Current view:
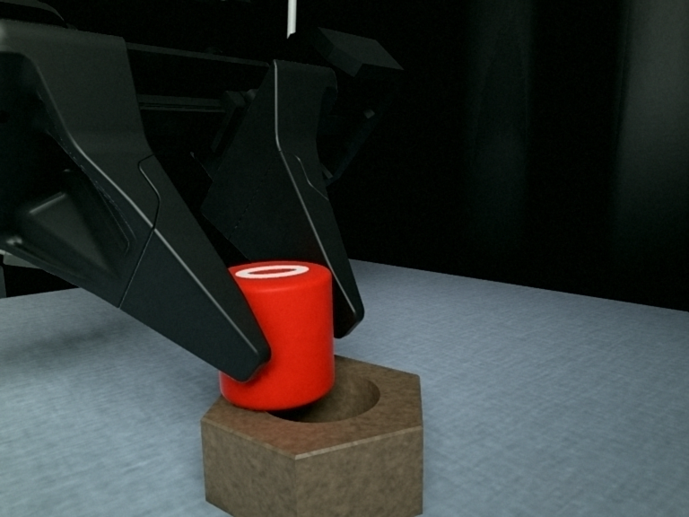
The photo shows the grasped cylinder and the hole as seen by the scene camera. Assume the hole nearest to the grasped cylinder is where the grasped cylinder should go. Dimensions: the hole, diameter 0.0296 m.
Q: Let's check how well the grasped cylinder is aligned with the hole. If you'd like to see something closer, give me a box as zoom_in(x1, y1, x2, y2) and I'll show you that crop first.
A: zoom_in(110, 167, 460, 517)
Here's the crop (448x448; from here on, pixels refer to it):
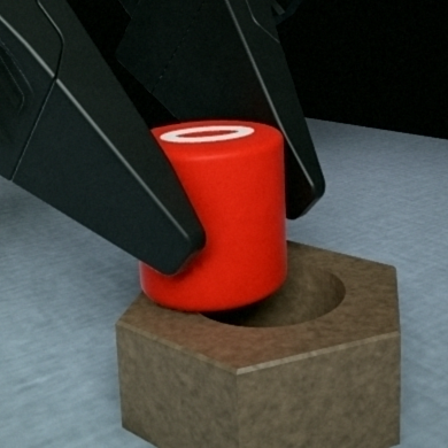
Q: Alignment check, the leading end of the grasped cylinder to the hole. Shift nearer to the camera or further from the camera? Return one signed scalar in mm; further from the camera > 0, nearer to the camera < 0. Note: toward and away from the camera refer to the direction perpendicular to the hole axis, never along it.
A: -5
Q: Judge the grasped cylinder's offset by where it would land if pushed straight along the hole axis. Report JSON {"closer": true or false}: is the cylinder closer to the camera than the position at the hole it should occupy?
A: {"closer": false}
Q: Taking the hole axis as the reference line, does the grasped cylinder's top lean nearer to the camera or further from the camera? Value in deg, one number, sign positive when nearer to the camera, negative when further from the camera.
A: 2
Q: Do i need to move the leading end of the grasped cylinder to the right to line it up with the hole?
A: yes
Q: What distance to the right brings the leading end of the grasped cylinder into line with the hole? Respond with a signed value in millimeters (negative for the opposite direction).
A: 10
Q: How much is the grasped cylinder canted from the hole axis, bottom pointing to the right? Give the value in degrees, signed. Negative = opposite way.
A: 1
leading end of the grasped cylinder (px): x=215, y=279
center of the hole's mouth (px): x=267, y=290
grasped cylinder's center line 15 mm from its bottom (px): x=211, y=206
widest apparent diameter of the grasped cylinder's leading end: 147 px
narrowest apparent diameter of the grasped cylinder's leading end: 63 px
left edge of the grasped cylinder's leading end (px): x=141, y=284
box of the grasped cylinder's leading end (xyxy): [141, 250, 287, 314]
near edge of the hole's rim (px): x=272, y=327
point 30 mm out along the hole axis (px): x=263, y=136
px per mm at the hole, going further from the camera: 2.2
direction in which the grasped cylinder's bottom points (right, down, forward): [0.02, 0.98, 0.20]
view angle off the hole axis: 66°
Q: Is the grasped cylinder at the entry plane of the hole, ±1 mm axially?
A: yes
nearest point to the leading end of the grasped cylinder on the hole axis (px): x=267, y=286
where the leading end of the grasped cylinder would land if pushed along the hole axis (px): x=215, y=283
